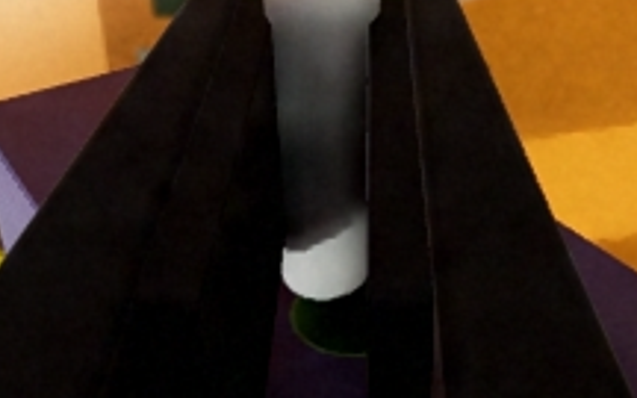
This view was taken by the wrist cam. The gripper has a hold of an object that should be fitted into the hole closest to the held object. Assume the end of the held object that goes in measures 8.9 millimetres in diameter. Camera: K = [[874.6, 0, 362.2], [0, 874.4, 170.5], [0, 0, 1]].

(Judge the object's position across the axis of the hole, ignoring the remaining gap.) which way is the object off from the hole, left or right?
left
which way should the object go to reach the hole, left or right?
right
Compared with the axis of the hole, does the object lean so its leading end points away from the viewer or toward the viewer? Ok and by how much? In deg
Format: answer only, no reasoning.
1 degree away
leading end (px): (324, 281)
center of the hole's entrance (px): (352, 312)
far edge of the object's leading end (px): (325, 254)
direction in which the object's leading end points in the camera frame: [-0.02, 0.84, 0.55]
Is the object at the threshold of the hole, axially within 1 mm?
no
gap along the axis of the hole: 3 mm
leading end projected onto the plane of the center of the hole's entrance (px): (325, 303)
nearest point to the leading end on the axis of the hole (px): (352, 290)
